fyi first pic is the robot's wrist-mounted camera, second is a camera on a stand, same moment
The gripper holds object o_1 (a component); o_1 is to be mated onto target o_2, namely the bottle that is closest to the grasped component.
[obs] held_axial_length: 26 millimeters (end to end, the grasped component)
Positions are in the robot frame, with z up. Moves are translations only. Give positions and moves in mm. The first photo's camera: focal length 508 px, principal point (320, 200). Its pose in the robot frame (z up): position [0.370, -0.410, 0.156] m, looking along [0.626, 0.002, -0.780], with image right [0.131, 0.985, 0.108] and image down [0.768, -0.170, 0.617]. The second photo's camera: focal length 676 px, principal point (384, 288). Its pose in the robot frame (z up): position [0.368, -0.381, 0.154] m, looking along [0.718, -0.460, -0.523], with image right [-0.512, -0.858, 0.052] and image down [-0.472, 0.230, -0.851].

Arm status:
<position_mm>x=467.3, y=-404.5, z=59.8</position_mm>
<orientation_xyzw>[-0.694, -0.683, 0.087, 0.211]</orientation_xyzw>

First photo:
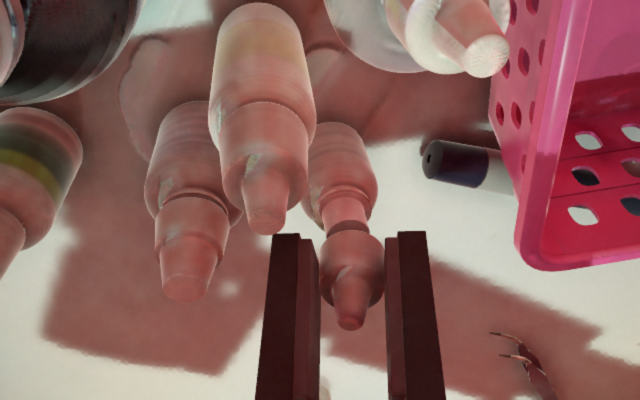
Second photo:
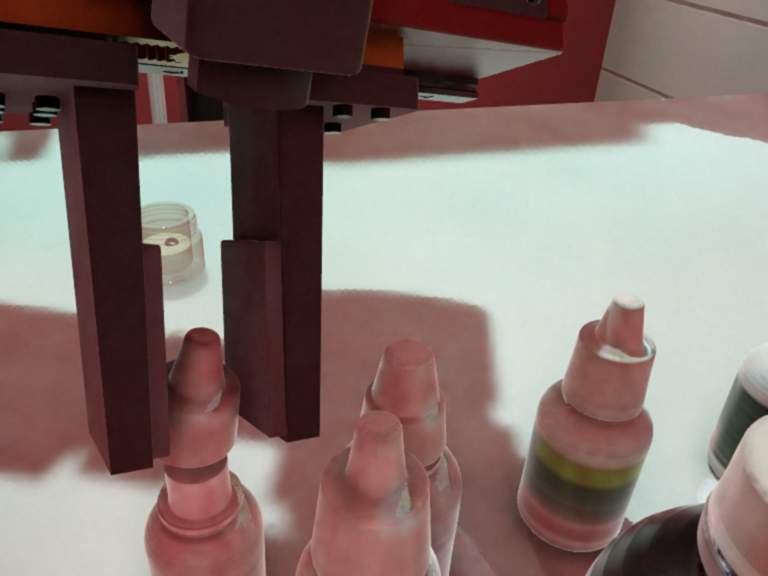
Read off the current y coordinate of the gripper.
-404.5 mm
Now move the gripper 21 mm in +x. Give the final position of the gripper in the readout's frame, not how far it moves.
x=488.3, y=-404.5, z=59.8
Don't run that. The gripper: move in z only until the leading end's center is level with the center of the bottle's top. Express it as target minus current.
x=0.0, y=0.0, z=-5.5
